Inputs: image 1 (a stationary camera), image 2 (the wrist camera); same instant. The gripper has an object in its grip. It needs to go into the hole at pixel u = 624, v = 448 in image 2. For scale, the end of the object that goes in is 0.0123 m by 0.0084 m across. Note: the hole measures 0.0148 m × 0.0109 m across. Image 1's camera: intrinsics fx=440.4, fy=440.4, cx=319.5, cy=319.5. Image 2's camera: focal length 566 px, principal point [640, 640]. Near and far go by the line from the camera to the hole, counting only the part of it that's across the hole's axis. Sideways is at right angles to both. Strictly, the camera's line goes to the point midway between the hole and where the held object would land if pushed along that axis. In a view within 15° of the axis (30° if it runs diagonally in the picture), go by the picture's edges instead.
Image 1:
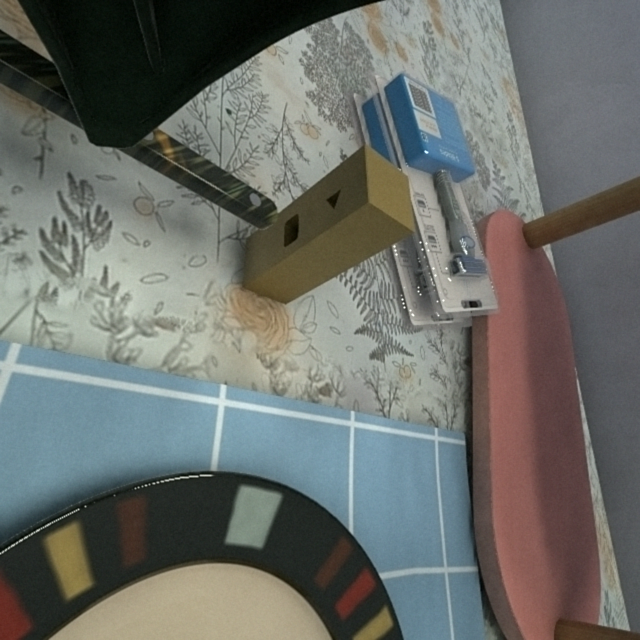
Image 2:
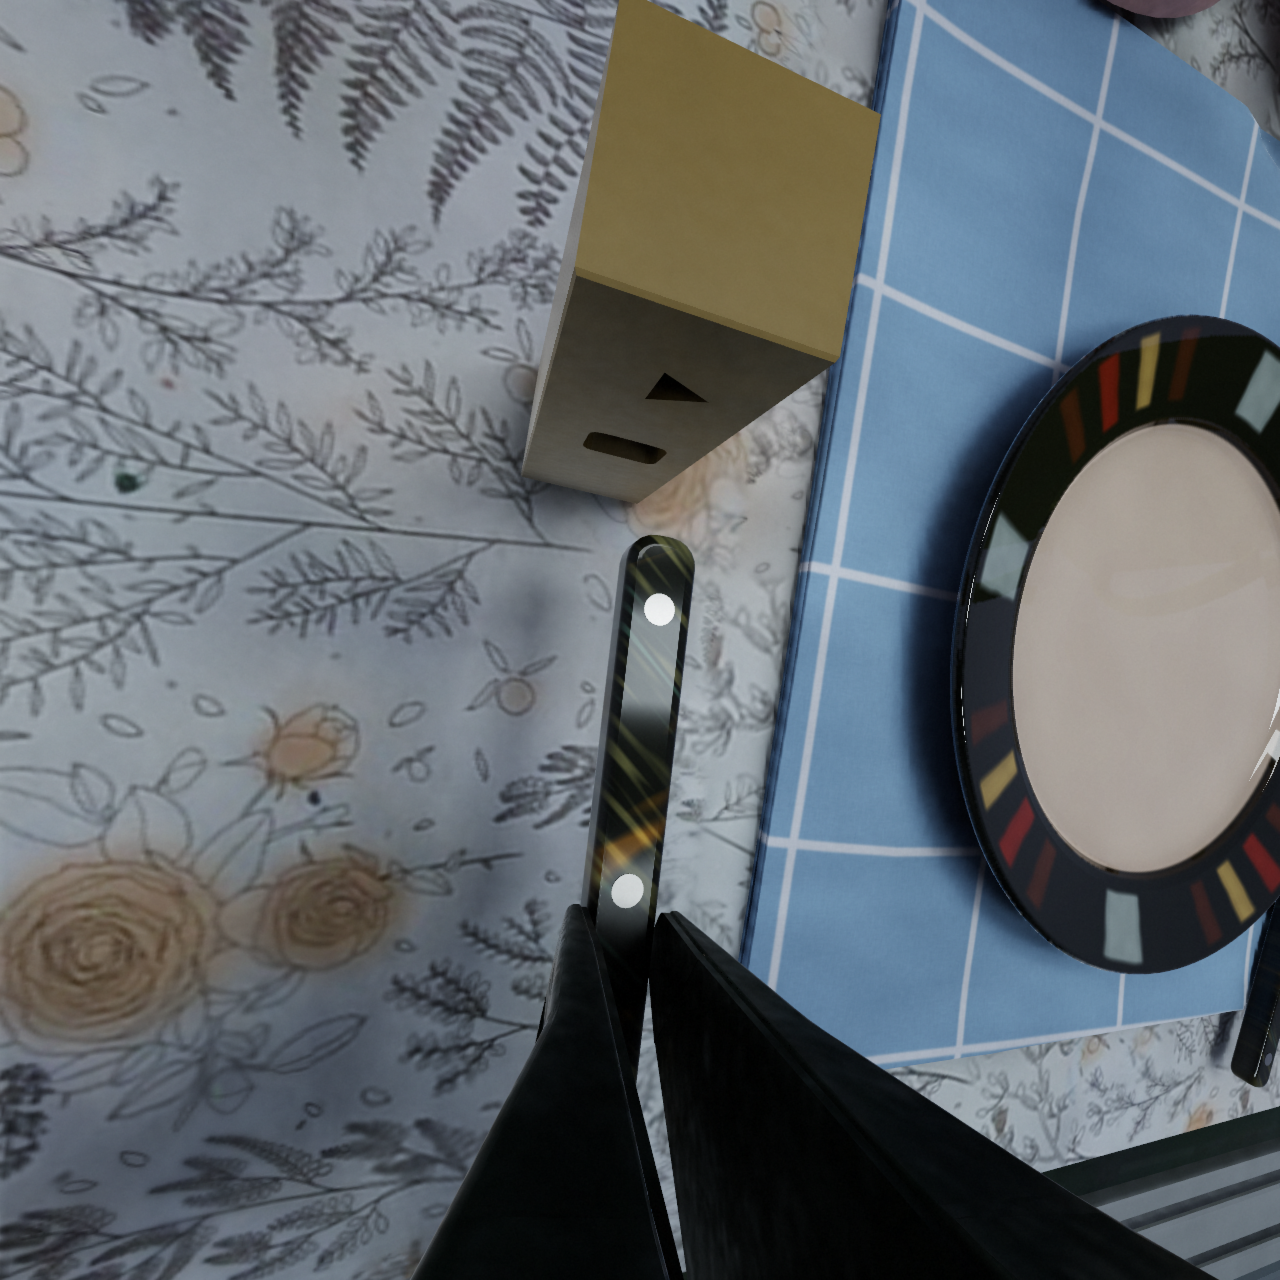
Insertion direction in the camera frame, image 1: [0.74, 0.28, 0.61]
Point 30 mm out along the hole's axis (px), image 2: [597, 606]
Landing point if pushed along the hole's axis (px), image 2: [675, 445]

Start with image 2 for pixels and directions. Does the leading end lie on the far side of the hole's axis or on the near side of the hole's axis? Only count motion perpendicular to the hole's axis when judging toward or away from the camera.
Near side

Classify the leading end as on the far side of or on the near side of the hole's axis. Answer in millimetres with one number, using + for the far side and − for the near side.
-7
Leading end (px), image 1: [272, 218]

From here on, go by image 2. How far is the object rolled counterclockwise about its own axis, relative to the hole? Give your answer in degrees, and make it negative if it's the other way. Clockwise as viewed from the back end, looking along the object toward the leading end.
-1
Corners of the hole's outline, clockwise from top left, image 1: [284, 222], [299, 211], [298, 238], [283, 248]

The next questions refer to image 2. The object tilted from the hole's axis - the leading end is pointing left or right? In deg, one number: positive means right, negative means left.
-3

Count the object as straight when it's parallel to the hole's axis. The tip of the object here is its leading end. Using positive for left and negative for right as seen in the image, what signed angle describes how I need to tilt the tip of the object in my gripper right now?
-3°
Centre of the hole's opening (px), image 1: [291, 230]
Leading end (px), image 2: [659, 539]
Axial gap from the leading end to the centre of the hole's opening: 17 mm
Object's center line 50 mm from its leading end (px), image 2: [627, 827]
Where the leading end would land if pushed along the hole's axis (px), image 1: [303, 234]
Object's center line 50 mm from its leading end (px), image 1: [164, 154]

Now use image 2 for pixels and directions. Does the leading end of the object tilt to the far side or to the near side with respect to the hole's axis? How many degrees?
Far side, 5°
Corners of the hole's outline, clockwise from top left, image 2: [591, 429], [670, 450], [653, 465], [581, 447]

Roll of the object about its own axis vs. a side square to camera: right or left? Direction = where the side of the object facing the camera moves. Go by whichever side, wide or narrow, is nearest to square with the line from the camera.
Right
